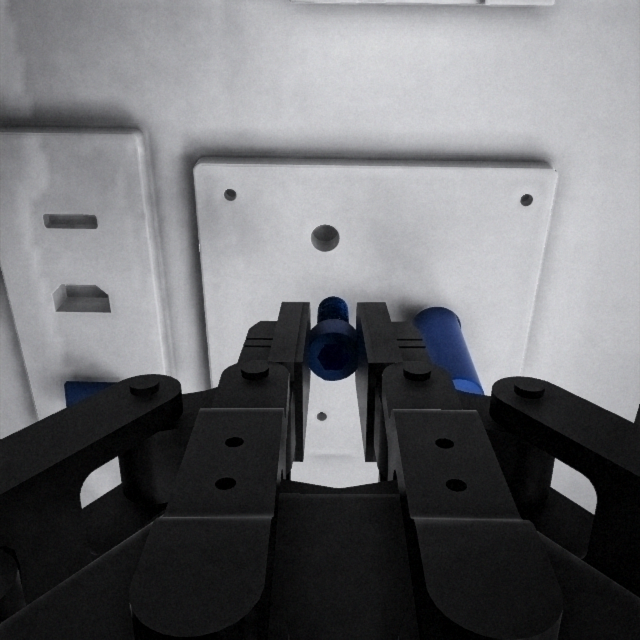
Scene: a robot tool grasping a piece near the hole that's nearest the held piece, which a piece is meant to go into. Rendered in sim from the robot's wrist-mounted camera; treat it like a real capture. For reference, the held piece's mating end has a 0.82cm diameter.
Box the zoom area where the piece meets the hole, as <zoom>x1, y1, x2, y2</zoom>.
<zoom>230, 190, 430, 390</zoom>
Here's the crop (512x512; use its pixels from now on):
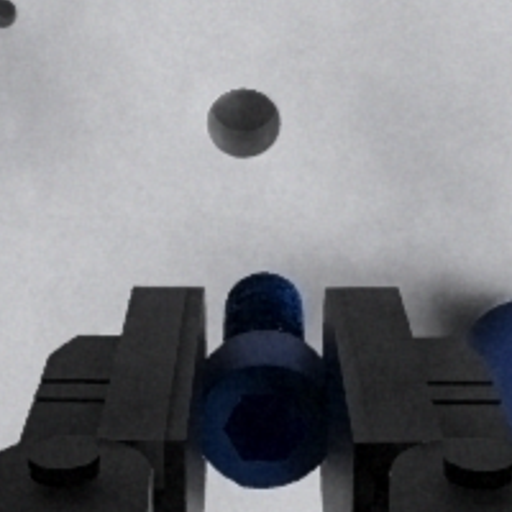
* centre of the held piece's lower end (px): (263, 307)
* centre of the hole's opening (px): (243, 123)
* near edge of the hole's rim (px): (243, 89)
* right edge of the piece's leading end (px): (303, 307)
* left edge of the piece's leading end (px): (224, 307)
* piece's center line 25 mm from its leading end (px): (264, 412)
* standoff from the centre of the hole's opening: 35.6 mm
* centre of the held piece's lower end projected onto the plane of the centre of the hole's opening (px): (262, 176)
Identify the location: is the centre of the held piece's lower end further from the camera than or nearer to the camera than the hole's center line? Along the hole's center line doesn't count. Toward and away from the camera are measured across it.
further
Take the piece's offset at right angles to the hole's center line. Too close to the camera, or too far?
Too far.
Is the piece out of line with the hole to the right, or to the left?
right
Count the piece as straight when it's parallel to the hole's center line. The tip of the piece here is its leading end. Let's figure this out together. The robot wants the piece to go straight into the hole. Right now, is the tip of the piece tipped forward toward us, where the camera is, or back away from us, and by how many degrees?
Back away from us, 5 degrees.
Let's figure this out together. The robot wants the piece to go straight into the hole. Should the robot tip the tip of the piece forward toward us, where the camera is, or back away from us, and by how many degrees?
Forward toward us, 5 degrees.
